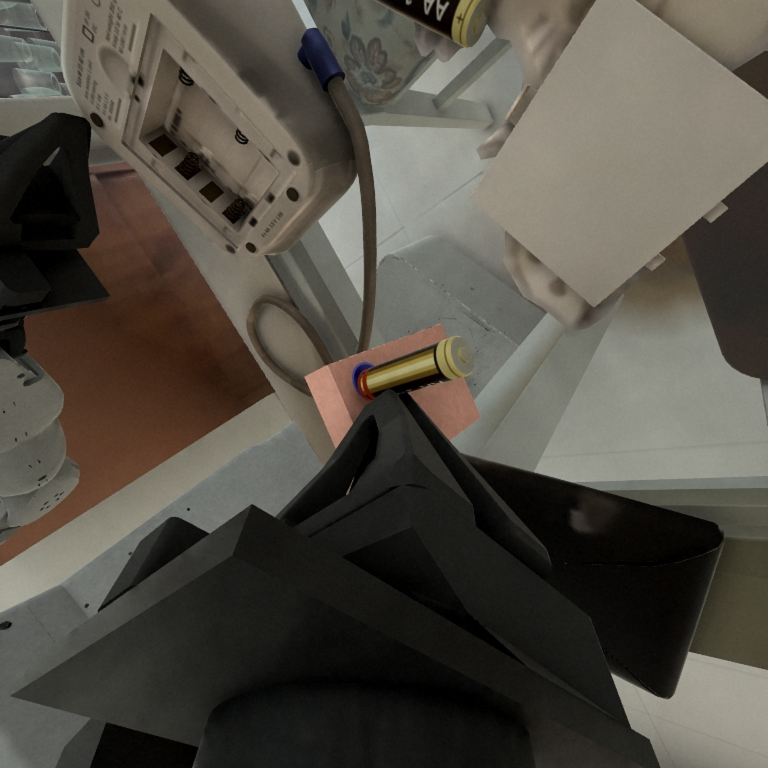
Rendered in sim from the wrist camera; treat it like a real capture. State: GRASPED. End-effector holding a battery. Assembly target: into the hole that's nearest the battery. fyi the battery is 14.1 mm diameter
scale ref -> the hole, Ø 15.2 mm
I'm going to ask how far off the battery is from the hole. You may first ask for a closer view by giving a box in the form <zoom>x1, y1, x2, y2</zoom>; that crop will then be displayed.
<zoom>310, 320, 470, 480</zoom>
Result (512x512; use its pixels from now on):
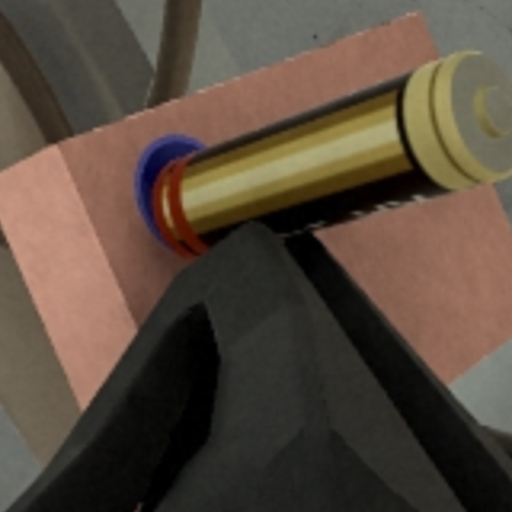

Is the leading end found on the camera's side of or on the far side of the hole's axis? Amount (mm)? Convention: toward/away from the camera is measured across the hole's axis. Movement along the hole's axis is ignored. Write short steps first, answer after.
Leading end at (189, 211), hole at (186, 195)
Gap along the axis ≈ 3.2 mm
Pushed straight in, it lands at (175, 216)
Its miss has a component of 18.1 px towards the camera
Scale that way ≈ 5.61 px/mm
Offset = 18.1 / 5.61 = 3.2 mm
=> 3.2 mm to the camera's side

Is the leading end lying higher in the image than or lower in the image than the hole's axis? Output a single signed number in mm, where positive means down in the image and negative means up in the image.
2.2
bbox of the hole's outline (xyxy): [141, 142, 229, 249]
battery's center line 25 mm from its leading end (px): (325, 166)
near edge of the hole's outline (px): (145, 211)
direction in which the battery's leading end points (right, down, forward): [-0.67, 0.22, 0.71]
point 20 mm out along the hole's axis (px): (283, 155)
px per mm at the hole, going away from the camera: 5.5
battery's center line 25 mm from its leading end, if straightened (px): (318, 160)
